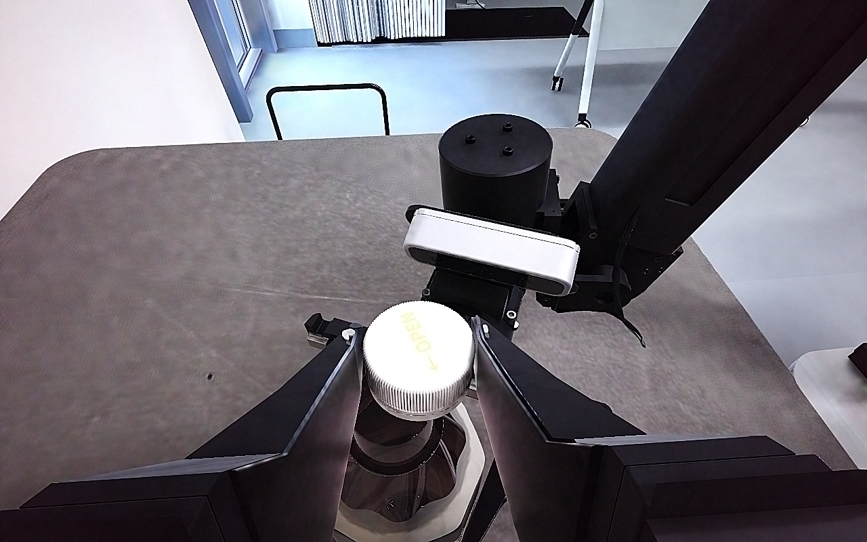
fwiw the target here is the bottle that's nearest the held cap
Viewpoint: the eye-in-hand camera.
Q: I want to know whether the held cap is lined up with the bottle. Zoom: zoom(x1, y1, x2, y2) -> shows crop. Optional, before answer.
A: zoom(310, 280, 530, 500)
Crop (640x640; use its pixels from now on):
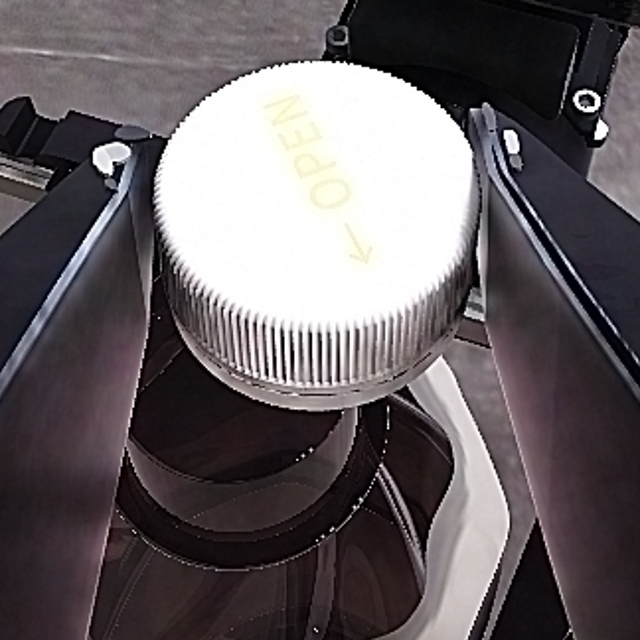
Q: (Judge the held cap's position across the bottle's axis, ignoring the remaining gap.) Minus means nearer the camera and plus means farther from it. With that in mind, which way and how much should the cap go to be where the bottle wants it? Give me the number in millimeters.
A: -6 mm
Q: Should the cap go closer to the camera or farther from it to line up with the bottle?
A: Closer
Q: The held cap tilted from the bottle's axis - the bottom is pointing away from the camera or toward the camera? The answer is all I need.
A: Toward
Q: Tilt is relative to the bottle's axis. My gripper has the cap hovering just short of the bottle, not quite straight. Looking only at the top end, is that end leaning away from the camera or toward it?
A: Away from the camera.
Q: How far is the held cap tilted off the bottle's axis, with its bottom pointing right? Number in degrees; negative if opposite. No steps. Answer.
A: -1
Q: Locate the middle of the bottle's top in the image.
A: (233, 356)
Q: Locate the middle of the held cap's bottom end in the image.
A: (319, 268)
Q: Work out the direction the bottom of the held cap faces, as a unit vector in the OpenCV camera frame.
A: [-0.01, 0.71, 0.70]
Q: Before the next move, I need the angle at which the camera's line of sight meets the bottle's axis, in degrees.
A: 26
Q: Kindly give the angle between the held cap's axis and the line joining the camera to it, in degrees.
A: 32
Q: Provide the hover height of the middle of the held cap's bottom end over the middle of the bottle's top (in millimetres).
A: 5
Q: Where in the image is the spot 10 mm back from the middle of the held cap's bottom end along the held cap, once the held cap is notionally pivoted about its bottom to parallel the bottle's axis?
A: (317, 215)
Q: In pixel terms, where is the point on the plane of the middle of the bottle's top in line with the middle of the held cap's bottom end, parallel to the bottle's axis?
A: (320, 294)
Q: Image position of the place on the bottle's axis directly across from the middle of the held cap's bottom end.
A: (229, 332)
